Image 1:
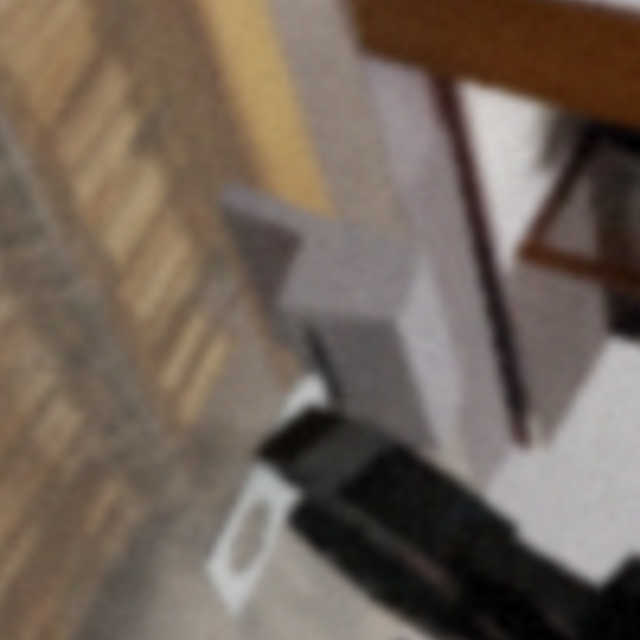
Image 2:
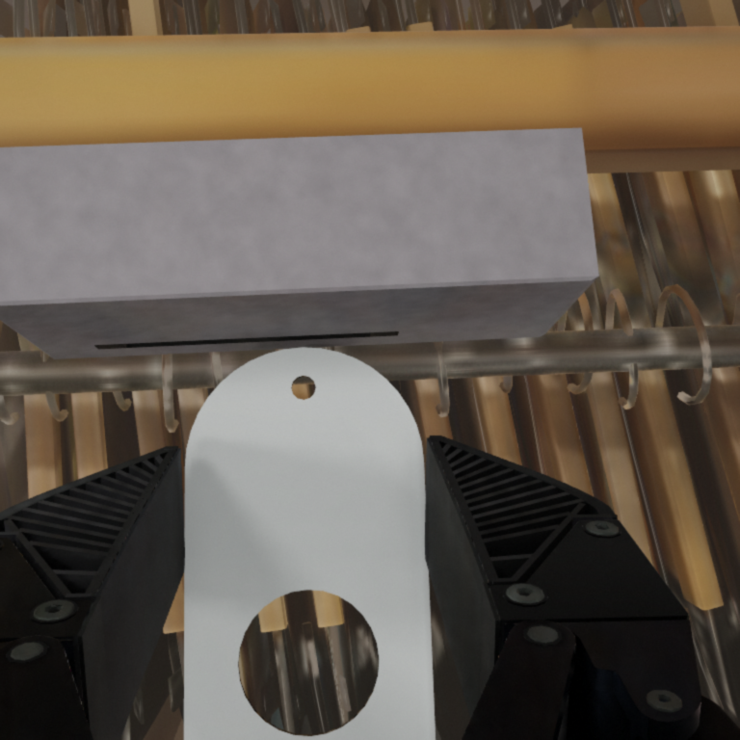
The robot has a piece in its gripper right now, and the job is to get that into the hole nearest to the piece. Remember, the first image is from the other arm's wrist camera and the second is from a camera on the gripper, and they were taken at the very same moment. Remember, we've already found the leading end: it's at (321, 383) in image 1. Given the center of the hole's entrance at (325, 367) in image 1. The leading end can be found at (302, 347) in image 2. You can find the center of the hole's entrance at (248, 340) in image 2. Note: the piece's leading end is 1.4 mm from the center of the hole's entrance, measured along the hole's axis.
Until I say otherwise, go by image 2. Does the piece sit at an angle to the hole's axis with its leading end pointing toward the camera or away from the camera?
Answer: toward
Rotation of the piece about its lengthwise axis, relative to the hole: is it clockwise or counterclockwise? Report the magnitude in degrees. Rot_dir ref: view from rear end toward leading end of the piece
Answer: 0°
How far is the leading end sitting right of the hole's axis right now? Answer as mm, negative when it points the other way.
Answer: 11.4
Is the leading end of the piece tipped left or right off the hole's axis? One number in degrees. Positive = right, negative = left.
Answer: 1
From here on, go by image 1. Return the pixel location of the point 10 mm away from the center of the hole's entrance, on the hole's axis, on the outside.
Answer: (315, 391)
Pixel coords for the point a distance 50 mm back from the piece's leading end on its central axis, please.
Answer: (265, 501)
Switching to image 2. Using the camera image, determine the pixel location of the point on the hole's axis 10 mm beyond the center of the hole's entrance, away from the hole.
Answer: (249, 386)
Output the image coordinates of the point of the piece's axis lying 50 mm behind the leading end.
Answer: (307, 586)
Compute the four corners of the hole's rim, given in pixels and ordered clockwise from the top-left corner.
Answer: (123, 344), (370, 333), (370, 336), (126, 347)
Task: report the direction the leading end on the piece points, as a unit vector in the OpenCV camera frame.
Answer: [-0.03, -0.99, 0.17]
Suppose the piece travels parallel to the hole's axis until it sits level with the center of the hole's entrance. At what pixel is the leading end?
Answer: (302, 341)
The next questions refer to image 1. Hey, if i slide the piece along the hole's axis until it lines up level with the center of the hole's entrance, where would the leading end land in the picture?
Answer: (322, 379)
